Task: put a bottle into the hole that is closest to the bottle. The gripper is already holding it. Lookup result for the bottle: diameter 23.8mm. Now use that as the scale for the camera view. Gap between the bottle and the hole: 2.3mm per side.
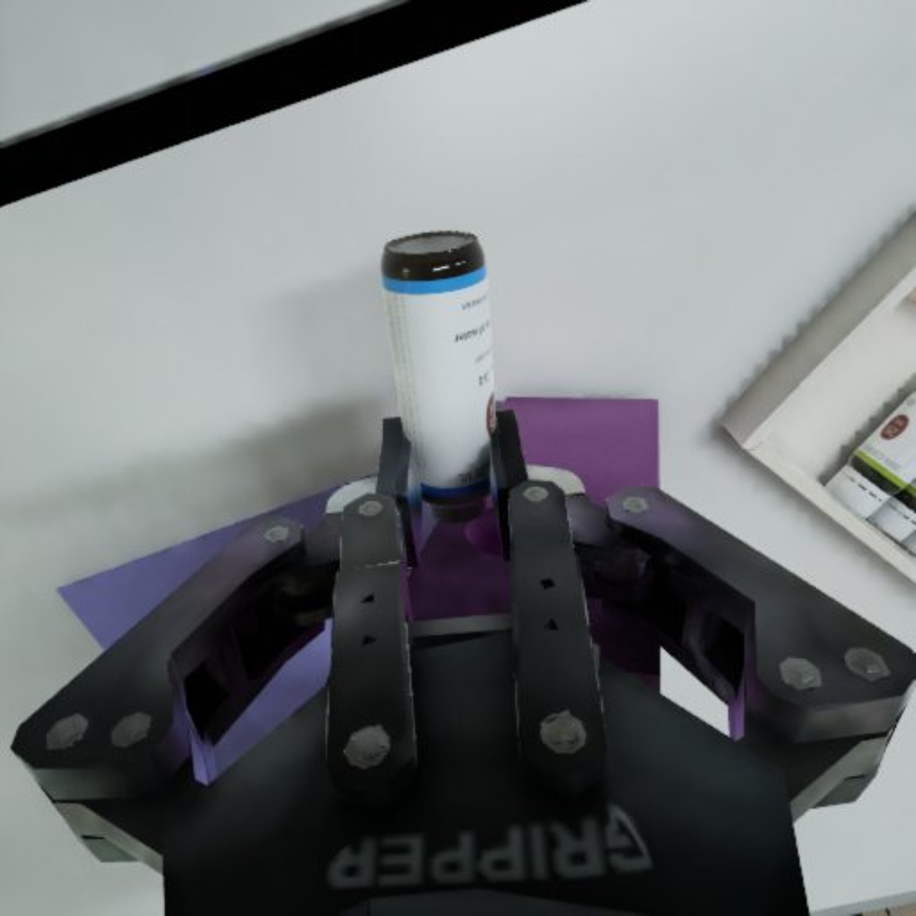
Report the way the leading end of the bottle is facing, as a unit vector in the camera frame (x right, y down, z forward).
[0.08, 0.85, 0.52]
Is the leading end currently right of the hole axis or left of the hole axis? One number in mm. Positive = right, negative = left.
-15.7
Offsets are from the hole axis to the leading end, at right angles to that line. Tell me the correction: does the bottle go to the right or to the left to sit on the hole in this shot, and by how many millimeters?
To the right, 15.7 millimeters
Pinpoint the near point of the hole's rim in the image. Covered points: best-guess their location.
(520, 557)
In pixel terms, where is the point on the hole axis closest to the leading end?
(514, 500)
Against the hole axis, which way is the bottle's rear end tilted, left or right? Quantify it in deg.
0°
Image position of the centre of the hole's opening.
(515, 528)
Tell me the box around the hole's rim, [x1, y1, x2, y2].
[465, 503, 566, 557]
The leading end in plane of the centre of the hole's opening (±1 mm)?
no
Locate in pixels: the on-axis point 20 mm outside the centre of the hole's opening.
(512, 465)
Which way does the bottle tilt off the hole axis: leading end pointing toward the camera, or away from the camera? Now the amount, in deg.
away, 6°
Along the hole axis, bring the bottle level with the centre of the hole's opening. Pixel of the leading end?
(460, 533)
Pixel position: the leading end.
(457, 505)
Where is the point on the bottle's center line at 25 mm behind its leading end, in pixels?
(449, 426)
